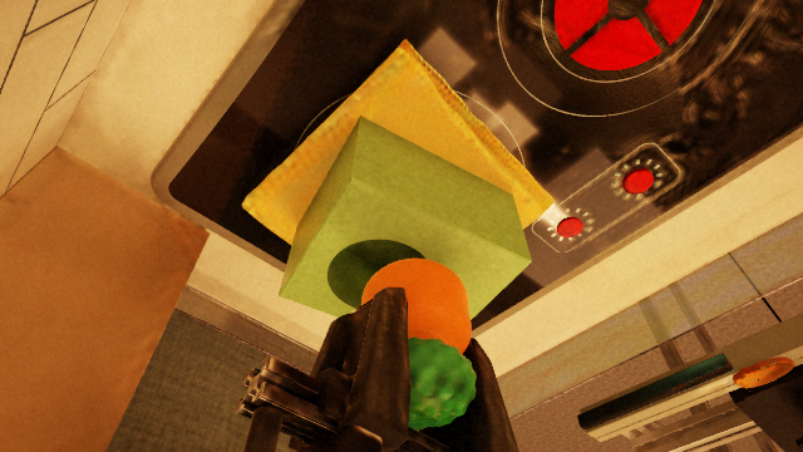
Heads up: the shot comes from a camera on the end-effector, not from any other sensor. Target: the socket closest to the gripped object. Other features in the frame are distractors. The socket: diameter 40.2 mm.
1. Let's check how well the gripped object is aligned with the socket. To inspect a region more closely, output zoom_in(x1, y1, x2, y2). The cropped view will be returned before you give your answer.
zoom_in(220, 82, 590, 452)
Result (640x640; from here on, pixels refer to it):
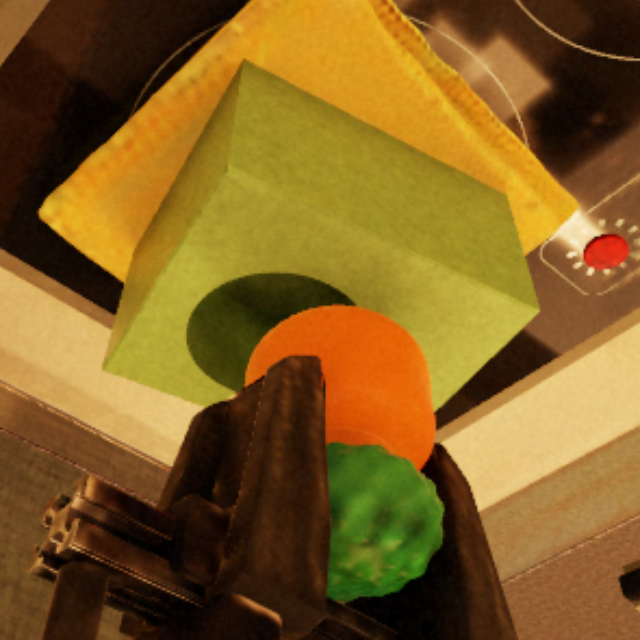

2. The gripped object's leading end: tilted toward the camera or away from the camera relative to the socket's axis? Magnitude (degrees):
0.9° away

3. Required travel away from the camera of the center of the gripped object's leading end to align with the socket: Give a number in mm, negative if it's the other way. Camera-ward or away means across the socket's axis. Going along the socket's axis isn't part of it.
6

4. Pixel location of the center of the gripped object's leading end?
(337, 361)

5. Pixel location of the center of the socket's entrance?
(278, 341)

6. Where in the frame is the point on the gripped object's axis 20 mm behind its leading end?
(339, 440)

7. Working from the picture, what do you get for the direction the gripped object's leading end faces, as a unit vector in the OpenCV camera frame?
[0.00, -0.63, 0.78]

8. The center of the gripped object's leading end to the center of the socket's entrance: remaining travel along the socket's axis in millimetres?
11 mm

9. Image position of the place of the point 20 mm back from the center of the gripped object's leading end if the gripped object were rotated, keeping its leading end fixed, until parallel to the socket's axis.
(338, 441)

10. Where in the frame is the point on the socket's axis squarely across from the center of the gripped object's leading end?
(275, 379)
